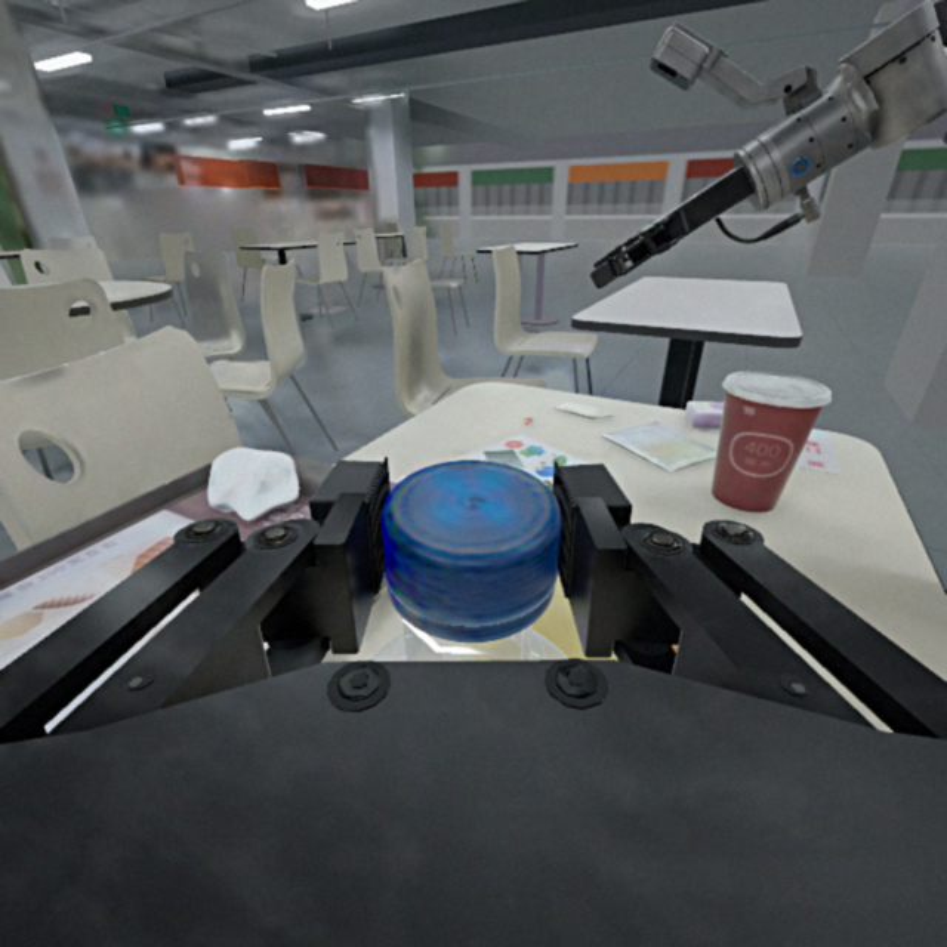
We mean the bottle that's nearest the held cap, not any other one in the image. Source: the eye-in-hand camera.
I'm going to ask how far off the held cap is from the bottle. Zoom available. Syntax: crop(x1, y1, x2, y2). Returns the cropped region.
crop(350, 470, 590, 710)
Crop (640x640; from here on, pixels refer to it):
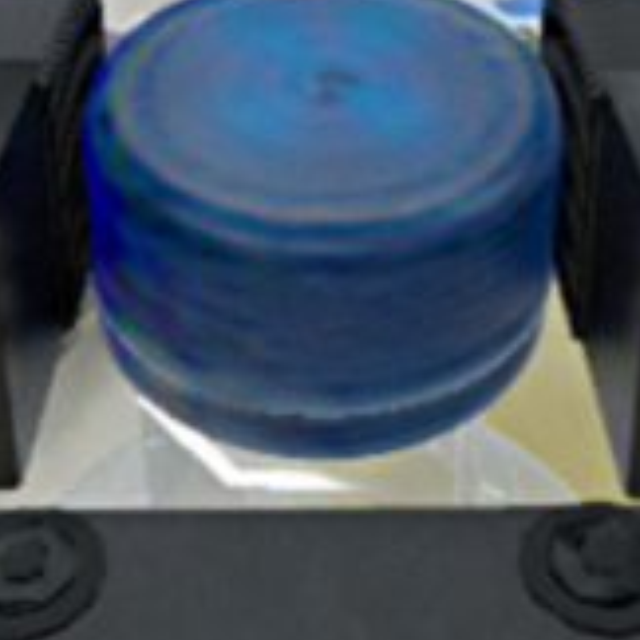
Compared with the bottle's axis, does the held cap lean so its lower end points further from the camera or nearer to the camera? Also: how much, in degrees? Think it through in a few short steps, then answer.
If it were straight, the held cap would be seen about 50° from end-on
It's seen about 46° from end-on
Its top leans 50 - 46 = 4° nearer to the camera, so its lower end points further from the camera
So: further, 4°
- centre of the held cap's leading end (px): [320, 281]
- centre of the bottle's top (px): [316, 357]
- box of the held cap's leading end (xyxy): [94, 145, 544, 464]
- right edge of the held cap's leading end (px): [542, 282]
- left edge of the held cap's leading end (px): [96, 281]
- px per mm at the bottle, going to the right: 13.6
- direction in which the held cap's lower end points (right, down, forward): [-0.02, 0.85, 0.53]
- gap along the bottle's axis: 7.5 mm
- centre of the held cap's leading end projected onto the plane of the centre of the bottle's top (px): [321, 362]
